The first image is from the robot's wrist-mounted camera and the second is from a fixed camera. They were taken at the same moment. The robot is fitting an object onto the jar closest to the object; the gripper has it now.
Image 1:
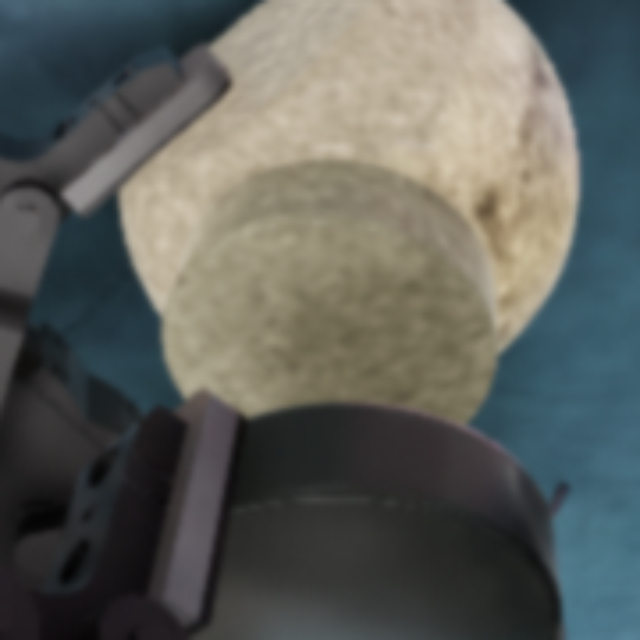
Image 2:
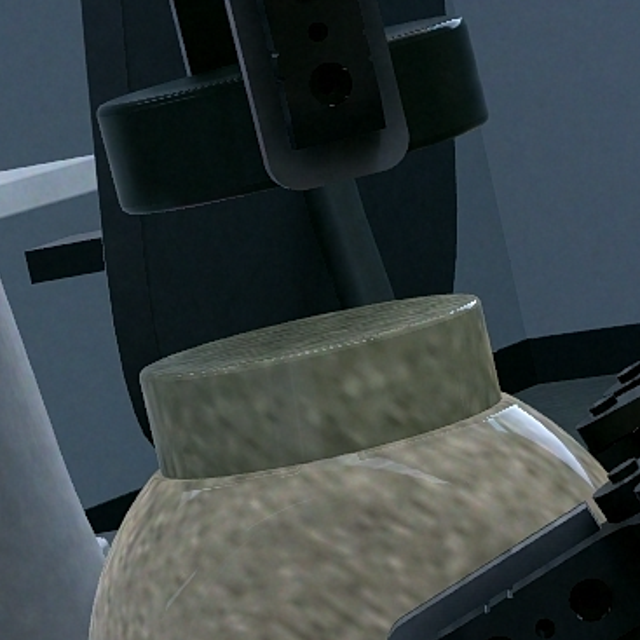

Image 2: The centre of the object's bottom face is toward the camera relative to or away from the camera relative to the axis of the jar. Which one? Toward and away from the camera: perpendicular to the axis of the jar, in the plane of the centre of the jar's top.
Away
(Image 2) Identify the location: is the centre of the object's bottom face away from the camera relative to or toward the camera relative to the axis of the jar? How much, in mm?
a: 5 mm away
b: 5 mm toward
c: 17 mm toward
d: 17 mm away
d
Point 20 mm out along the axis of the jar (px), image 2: (280, 208)
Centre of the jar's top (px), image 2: (308, 333)
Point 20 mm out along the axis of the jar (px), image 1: (314, 447)
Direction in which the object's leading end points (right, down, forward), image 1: [0.03, -0.53, 0.85]
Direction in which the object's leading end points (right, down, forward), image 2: [0.24, 0.96, 0.11]
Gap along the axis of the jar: 24 mm
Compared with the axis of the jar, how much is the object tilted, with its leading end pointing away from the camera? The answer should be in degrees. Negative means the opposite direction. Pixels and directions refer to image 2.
0
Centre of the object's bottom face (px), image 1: (355, 541)
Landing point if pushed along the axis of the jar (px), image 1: (365, 430)
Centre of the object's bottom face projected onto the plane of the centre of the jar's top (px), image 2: (340, 315)
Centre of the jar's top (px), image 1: (327, 357)
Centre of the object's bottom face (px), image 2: (307, 167)
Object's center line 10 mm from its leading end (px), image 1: (352, 592)
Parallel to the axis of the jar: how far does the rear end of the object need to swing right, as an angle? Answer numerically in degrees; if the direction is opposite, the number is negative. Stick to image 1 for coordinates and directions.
-1
